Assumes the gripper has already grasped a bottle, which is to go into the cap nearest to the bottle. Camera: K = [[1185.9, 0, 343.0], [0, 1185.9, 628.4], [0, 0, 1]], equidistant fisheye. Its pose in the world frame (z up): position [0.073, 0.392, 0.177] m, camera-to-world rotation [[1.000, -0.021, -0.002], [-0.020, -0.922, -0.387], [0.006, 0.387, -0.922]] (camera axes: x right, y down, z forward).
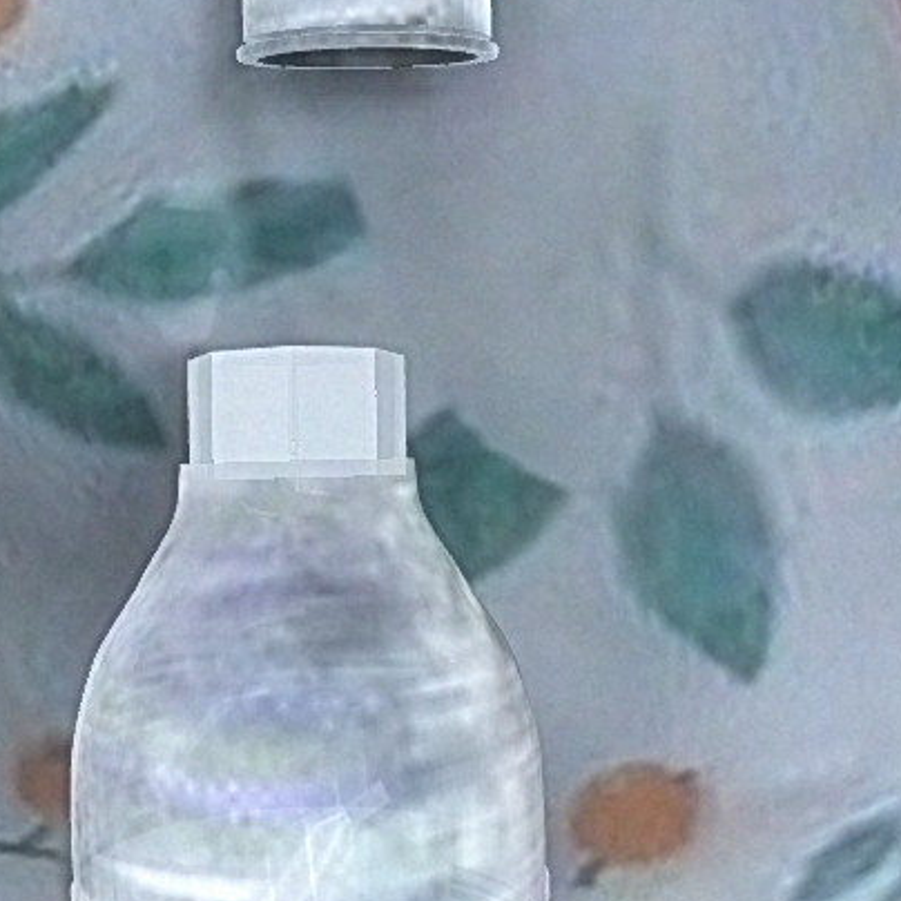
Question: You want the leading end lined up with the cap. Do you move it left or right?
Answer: Right

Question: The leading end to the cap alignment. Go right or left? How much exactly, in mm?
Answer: Right, 9.4 mm

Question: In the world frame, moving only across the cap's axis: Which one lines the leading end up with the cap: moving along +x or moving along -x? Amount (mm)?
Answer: +x, 9.4 mm

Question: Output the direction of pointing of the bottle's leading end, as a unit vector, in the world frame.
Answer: [0.00, 0.97, -0.26]

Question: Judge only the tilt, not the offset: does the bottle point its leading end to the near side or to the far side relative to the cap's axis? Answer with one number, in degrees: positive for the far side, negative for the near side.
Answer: 14.3

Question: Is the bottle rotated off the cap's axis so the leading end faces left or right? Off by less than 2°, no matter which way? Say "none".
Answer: none

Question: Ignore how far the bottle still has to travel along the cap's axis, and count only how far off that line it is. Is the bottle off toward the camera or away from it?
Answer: toward

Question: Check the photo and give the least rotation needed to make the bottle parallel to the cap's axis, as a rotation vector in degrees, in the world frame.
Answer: [14, 0, 0]

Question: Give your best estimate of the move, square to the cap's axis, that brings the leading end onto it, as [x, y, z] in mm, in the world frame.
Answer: [9.4, -0.1, -9.6]
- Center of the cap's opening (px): (367, 57)
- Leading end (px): (295, 356)
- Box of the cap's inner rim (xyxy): [259, 47, 478, 67]
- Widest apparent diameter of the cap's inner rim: 219 px
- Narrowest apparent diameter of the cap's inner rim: 20 px
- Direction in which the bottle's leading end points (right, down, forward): [-0.02, -0.99, -0.14]
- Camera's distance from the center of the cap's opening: 14.9 cm
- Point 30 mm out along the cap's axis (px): (372, 296)
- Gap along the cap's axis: 36.0 mm
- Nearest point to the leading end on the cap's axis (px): (372, 343)
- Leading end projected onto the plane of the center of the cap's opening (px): (287, 52)
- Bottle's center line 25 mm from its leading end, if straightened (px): (302, 556)
